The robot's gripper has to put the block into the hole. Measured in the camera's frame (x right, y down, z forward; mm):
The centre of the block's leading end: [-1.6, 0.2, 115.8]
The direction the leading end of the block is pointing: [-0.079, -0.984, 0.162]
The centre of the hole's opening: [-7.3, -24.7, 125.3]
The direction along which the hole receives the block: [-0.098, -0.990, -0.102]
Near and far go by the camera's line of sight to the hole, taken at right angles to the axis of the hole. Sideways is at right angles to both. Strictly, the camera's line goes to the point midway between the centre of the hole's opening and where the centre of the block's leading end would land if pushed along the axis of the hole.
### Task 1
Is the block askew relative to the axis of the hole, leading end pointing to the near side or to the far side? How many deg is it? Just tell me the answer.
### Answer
far side, 15 degrees

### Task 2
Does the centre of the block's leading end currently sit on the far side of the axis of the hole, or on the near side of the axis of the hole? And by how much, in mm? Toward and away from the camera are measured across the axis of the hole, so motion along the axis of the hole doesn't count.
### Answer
near side, 12.1 mm

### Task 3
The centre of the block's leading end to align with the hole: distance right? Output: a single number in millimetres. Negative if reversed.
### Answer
-2.9

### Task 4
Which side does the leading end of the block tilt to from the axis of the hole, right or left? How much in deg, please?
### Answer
right, 1 degree
